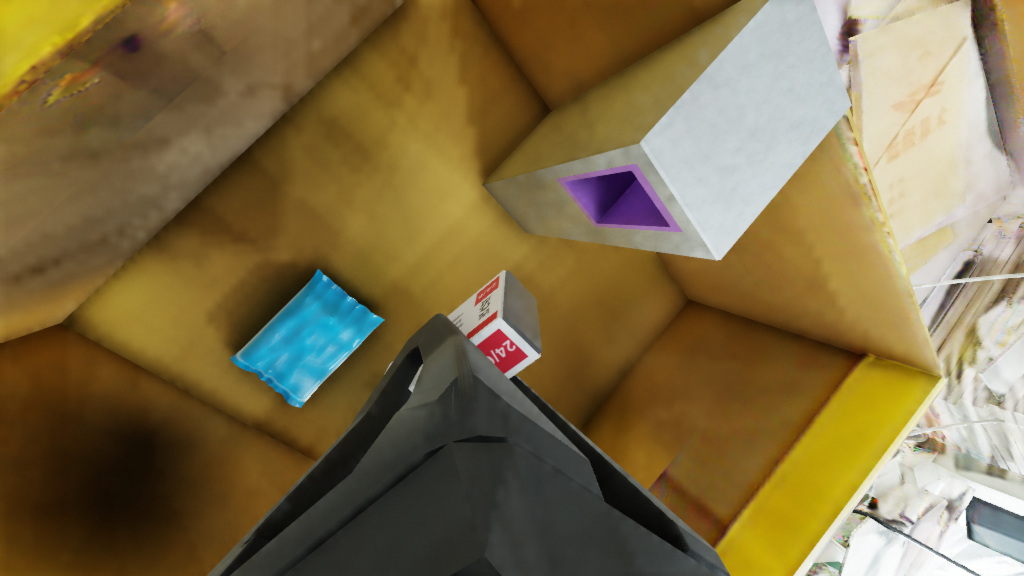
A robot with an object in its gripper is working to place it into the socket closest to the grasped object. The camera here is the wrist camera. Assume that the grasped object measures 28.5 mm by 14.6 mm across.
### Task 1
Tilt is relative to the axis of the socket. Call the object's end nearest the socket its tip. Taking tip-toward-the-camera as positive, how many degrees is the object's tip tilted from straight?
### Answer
22 degrees

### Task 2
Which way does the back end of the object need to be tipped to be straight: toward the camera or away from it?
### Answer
The back end needs to be tipped toward the camera.

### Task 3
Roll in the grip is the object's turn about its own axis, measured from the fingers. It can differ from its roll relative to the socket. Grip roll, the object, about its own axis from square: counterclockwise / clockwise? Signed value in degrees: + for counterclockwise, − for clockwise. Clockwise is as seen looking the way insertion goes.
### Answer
8

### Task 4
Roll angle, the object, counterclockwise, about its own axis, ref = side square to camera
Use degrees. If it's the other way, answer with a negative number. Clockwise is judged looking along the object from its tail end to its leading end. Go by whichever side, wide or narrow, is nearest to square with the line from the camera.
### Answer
-23

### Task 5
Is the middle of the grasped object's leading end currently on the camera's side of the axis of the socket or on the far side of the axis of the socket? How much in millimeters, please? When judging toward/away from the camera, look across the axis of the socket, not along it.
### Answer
6.6 mm to the far side

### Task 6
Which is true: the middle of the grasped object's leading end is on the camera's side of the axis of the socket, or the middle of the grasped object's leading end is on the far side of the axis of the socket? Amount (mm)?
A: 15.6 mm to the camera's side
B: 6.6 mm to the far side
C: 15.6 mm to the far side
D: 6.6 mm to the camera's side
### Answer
B

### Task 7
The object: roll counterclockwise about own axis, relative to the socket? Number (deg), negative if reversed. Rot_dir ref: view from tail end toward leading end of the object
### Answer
4

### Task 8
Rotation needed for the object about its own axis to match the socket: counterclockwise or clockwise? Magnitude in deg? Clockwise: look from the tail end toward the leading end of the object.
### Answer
4° clockwise
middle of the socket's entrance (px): (610, 201)
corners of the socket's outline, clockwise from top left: (563, 181), (631, 170), (670, 227), (596, 223)
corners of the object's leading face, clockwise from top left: (506, 267), (538, 300), (544, 354), (503, 314)
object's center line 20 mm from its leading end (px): (470, 347)
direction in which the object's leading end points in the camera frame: [0.75, -0.60, -0.29]
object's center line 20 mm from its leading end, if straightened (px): (472, 362)
